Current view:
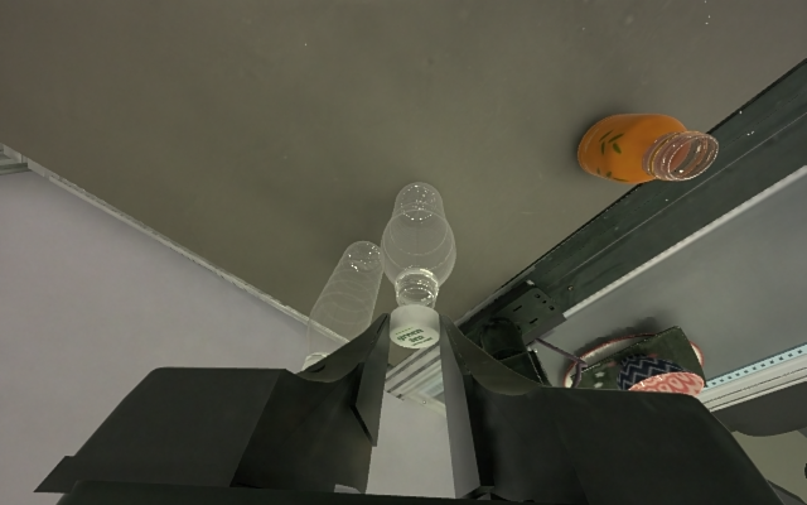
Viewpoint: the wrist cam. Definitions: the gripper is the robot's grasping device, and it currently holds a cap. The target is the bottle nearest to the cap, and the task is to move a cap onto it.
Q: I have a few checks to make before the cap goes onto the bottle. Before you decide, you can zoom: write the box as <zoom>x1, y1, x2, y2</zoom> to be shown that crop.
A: <zoom>350, 240, 480, 370</zoom>
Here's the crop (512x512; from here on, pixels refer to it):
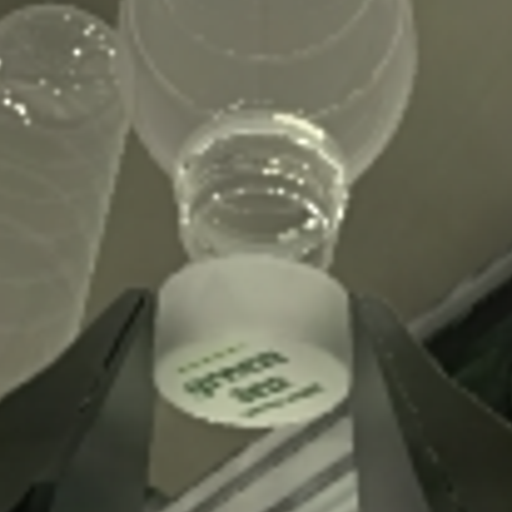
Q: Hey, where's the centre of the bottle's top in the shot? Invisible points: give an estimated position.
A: (259,245)
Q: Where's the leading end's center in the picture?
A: (252,309)
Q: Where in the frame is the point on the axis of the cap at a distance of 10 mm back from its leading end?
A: (252,368)
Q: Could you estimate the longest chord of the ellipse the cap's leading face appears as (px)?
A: 194
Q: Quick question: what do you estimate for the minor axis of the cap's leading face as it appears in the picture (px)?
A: 103
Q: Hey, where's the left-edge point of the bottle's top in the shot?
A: (184,242)
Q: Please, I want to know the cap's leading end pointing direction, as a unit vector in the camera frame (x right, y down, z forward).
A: [0.05, -0.69, 0.72]
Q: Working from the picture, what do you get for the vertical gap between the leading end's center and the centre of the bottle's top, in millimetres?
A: 12.3
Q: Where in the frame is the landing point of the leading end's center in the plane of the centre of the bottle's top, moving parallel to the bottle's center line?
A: (254,255)
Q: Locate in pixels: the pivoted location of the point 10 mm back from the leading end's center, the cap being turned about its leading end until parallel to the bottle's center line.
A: (251,358)
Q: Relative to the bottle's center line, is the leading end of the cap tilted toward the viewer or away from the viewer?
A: toward
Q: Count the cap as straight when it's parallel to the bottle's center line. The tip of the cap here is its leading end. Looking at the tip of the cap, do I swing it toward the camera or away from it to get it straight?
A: Away
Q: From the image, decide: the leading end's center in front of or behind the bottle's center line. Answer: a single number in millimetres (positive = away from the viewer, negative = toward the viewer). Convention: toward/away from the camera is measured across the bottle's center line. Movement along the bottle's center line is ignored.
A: 2.2
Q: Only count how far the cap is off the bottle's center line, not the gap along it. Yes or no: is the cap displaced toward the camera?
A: No
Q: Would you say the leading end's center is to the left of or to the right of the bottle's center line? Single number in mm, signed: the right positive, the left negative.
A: -0.7
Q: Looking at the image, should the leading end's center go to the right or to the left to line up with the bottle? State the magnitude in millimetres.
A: 0.7 mm right
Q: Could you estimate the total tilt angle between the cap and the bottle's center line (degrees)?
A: 14.7
